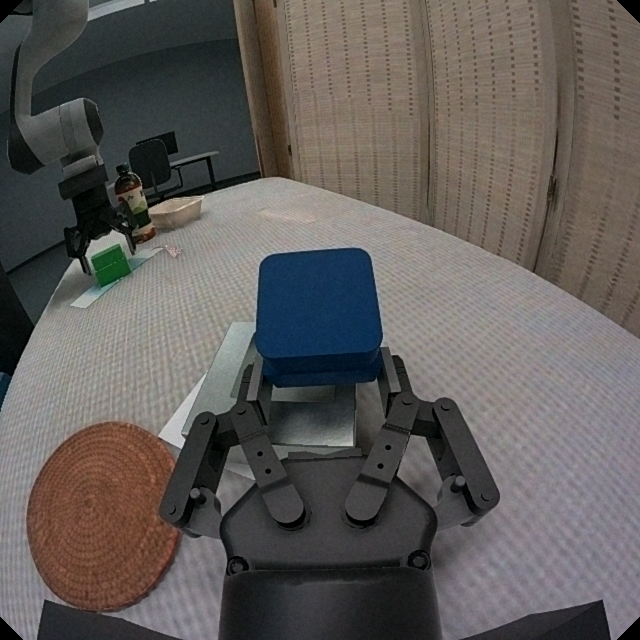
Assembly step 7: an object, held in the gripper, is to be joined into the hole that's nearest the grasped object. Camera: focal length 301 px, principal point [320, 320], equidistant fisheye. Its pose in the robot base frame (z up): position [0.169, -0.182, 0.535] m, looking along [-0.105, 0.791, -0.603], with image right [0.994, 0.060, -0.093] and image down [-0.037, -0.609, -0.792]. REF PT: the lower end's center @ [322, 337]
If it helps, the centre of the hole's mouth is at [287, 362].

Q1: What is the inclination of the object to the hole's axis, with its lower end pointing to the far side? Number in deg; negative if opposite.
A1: +28
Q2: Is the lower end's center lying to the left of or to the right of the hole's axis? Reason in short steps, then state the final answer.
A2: Lower end at [322, 337], hole at [287, 362]
Gap along the axis ≈ 18.3 mm
Pushed straight in, it lands at [324, 357]
Its miss has a component of 37.0 px right
Scale that way ≈ 1.44 px/mm
Offset = 37.0 / 1.44 = 25.7 mm
Answer: Right
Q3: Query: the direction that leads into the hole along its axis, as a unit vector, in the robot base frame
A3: [0.00, 0.00, -1.00]
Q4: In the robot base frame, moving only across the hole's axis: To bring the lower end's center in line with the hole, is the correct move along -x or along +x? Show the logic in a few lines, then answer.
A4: Move right ≈ -25.7 mm, along [0.98, 0.21, 0.00]
Move to the far side ≈ 2.0 mm, along [-0.21, 0.98, 0.00]
x: -25.7 × 0.98 + 2.0 × -0.21 = -25.6 mm
Answer: -x
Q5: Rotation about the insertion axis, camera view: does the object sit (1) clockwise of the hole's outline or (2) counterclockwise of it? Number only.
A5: 2
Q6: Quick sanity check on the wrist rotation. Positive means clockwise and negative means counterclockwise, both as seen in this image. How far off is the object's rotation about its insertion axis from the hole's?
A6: -6°
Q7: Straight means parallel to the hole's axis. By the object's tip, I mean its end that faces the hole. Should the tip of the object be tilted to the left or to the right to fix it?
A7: The tip should be tilted to the left.
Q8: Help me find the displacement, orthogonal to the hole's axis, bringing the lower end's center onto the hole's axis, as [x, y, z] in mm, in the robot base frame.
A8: [-25.6, -3.6, 0.0]
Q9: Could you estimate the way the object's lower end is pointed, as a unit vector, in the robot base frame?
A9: [-0.05, 0.46, -0.88]
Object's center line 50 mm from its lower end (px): [317, 301]
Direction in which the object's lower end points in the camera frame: [0.06, 0.42, 0.91]
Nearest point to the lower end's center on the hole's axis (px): [283, 342]
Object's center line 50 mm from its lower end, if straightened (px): [314, 270]
